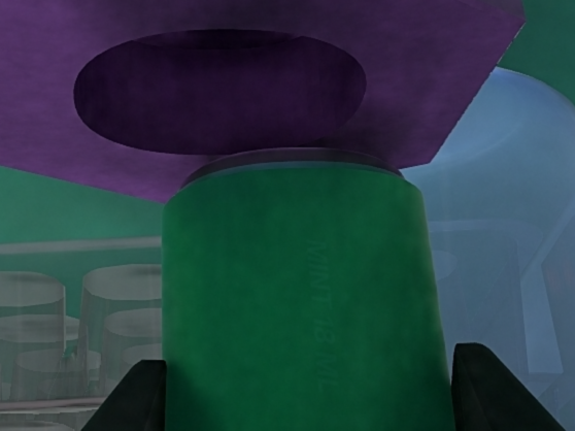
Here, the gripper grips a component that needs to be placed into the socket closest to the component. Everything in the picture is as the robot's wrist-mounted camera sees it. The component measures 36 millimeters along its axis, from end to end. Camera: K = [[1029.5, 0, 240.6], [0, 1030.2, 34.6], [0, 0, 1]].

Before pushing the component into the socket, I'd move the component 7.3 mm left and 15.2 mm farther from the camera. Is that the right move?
No. That move goes the wrong way. Shift the component 7.3 mm left and 15.2 mm closer to the camera. Then push it straight in.
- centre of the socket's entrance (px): [220, 99]
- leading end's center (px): [289, 181]
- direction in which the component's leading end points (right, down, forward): [-0.04, -0.86, 0.51]
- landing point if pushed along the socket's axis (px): [287, 153]
